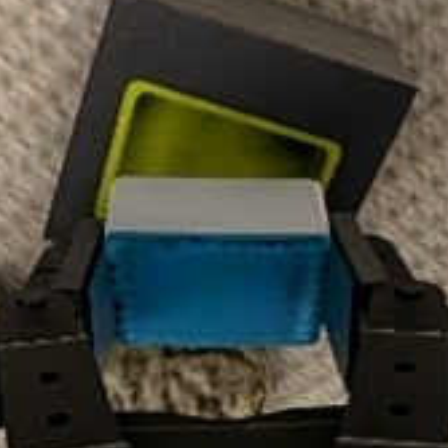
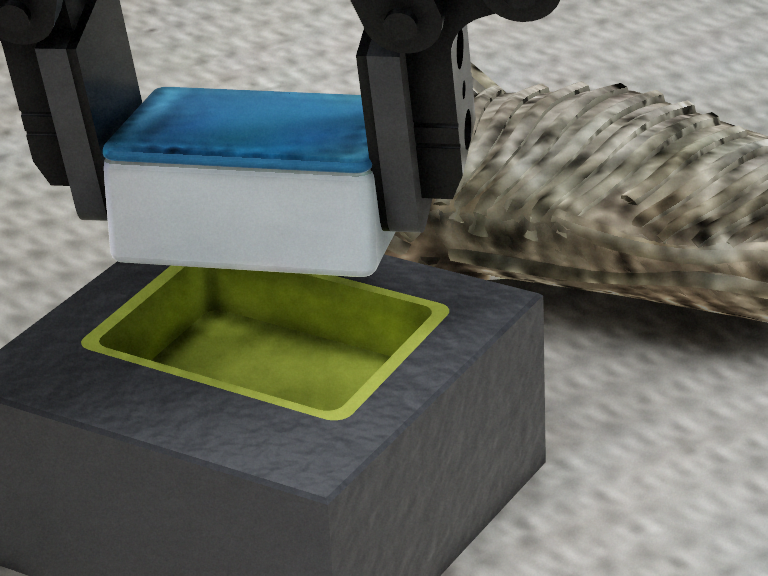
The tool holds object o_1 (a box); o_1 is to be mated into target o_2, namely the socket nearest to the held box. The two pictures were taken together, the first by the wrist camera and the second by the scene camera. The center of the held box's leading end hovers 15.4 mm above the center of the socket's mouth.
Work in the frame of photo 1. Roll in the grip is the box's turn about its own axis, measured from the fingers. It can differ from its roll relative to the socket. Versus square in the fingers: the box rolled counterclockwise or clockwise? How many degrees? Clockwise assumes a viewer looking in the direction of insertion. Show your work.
Across its leading end, its midline runs from [115, 231] to [316, 233]
Square in the fingers, that would run from [115, 234] to [316, 230]
So it's rolled about 2° clockwise
Final answer: clockwise, 2°

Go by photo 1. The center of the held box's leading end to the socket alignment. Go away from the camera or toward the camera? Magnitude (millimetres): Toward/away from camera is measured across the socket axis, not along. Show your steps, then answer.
Photo 1: leading end at [216, 233], socket at [214, 184]
Photo 2: leading end at [263, 235], socket at [266, 326]
Let g be the gap along the axis, d the offset away from photo 1's camera, and s the offset to the right in photo 1
s ≈ 0.3 mm
In photo 1 it looks 10.8 mm out along the axis: 0.51 g + 0.86 d = 10.8
In photo 2 it looks 15.0 mm out along the axis: 0.86 g + 0.49 d + 0.14 s = 15.0
Solving: g = 15.5 mm, d = 3.4 mm
Final answer: toward, 3.4 mm

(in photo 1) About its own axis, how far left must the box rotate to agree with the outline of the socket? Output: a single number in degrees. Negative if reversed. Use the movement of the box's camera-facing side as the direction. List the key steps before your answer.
Across its leading end, its midline runs from [115, 231] to [316, 233]
Matched to the socket, that would run from [118, 208] to [308, 254]
So it's rolled about 17° left
Final answer: -17

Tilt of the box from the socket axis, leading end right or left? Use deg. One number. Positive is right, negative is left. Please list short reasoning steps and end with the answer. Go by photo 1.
Leading end at [216, 233]
10 mm back along its center line: [217, 264]
If it were straight, that would be at [216, 260]
The difference has a component of 0.7 px right
At about 4.75 px/mm, that's 0.7 / 4.75 = 0.1 mm
Its tail end leans asin(0.1 / 10) = 1° that way, so its leading end points left
Final answer: -1

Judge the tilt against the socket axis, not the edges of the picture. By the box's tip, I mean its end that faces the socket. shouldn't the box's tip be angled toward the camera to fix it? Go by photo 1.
no

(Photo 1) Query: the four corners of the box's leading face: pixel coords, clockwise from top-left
[112, 173], [325, 176], [308, 283], [119, 281]

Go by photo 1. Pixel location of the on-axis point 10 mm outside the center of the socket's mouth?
[214, 207]

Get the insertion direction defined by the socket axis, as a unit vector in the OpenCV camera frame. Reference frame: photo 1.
[0.01, -0.38, 0.93]

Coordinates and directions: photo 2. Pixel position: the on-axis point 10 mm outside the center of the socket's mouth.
[262, 274]

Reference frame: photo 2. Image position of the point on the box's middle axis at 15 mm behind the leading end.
[258, 149]

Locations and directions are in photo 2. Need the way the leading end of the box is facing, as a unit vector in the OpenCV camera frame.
[0.04, 0.92, 0.38]

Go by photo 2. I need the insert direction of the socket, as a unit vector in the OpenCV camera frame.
[0.05, 0.87, 0.50]

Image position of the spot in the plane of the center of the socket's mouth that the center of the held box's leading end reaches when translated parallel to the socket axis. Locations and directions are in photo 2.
[269, 315]

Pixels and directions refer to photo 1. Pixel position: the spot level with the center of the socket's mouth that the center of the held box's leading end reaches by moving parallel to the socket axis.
[216, 196]

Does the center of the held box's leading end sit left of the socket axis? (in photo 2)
no
